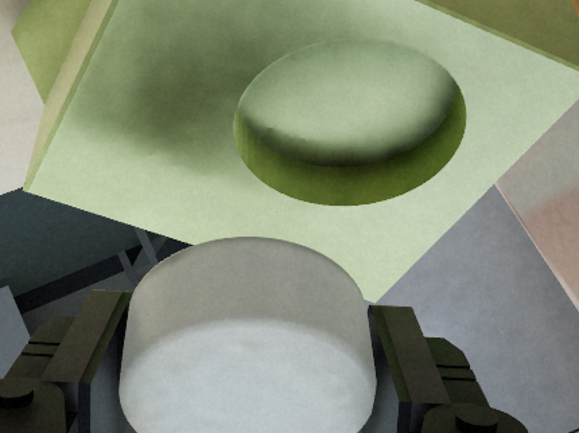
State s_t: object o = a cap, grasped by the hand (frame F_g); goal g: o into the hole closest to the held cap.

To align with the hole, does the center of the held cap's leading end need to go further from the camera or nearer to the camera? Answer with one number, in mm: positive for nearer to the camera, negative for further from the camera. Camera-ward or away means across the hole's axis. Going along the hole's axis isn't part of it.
14.2
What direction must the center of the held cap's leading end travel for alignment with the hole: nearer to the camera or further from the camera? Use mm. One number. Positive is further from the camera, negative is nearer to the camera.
-14.2
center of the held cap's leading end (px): (246, 318)
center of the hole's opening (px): (348, 129)
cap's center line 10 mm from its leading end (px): (247, 368)
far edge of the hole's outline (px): (346, 206)
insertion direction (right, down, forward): [0.02, -0.70, 0.71]
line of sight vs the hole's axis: 44°
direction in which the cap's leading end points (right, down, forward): [0.00, -0.64, 0.77]
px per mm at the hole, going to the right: 5.8
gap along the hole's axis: 29.2 mm
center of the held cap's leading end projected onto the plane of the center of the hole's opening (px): (249, 187)
